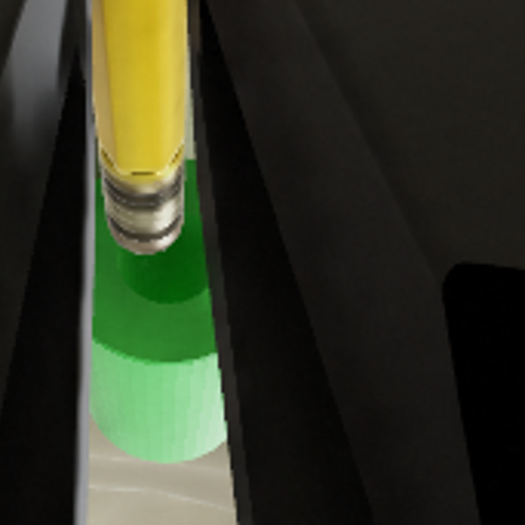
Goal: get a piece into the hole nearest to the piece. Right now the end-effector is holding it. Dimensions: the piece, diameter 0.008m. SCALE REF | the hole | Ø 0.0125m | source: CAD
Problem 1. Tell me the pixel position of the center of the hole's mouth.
[168, 255]

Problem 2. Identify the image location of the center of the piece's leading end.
[145, 223]

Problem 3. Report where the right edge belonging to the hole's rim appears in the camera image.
[220, 254]

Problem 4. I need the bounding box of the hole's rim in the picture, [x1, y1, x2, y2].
[116, 209, 220, 303]

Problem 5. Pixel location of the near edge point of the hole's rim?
[169, 303]

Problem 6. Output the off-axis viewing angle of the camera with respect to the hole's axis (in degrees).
22 deg

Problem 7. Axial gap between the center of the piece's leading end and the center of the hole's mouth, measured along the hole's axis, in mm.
17 mm

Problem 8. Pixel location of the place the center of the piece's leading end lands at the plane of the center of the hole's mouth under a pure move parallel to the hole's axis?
[147, 279]

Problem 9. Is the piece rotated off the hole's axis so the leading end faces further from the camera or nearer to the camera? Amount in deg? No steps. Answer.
0 deg

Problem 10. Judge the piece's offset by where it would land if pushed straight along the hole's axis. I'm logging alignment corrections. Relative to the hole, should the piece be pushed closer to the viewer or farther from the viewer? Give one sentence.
It should be pushed farther from the viewer.

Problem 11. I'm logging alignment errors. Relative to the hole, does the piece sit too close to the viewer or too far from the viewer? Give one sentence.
It sits too close to the viewer.

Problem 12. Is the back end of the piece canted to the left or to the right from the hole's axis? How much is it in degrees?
0 deg

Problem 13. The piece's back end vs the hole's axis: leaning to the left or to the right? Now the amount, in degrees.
0 deg
